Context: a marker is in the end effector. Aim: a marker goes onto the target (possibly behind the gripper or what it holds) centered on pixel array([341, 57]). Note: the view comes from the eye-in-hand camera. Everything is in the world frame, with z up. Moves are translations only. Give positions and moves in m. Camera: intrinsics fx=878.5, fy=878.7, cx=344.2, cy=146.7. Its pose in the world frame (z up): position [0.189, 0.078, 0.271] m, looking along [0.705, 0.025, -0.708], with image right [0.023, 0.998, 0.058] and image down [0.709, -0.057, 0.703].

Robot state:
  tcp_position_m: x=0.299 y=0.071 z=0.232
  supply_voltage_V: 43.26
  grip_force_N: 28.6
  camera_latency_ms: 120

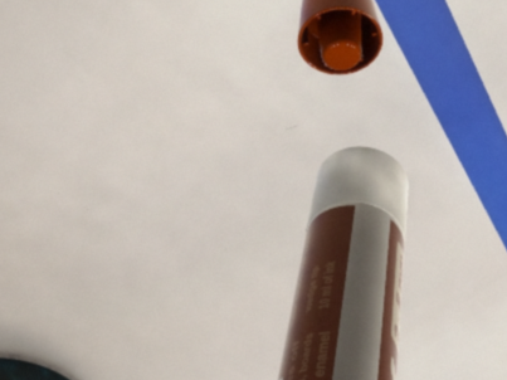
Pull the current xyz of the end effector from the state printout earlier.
x=0.299 y=0.071 z=0.232
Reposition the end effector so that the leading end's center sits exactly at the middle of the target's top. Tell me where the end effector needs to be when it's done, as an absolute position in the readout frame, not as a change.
x=0.297 y=0.069 z=0.196
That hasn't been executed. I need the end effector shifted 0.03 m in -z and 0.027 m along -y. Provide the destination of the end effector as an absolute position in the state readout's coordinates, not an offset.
x=0.299 y=0.044 z=0.202
